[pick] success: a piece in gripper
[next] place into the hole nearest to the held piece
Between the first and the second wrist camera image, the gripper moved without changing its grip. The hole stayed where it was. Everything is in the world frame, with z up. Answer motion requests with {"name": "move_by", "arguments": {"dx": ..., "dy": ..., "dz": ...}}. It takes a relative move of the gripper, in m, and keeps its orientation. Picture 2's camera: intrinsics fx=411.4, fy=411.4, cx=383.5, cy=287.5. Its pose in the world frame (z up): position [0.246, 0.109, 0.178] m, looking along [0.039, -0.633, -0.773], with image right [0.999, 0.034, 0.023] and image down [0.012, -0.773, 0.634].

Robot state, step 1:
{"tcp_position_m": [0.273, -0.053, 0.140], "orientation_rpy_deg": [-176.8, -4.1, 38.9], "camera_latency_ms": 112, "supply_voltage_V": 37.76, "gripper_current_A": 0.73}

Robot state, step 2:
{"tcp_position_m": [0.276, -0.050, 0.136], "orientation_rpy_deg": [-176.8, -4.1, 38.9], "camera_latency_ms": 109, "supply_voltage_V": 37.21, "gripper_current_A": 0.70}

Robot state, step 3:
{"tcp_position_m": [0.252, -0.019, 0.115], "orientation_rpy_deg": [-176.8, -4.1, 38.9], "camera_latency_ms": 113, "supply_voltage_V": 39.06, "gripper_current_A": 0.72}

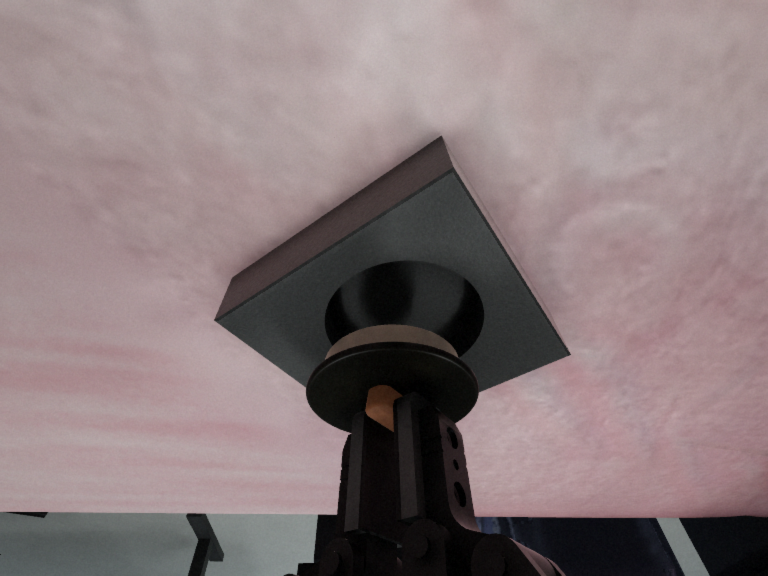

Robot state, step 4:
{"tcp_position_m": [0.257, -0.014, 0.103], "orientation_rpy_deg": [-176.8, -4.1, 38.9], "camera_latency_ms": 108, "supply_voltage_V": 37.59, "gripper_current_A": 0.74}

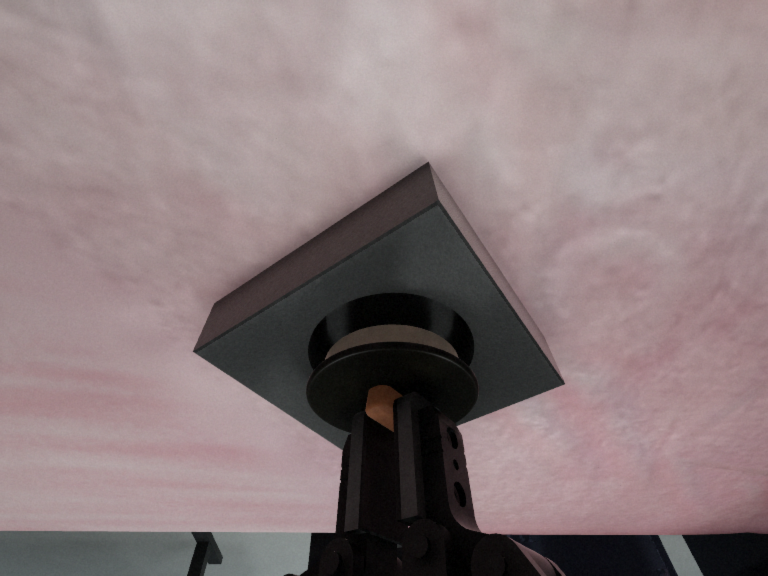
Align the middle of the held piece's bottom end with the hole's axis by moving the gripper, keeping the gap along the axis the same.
{"name": "move_by", "arguments": {"dx": 0.000, "dy": 0.003, "dz": 0.000}}
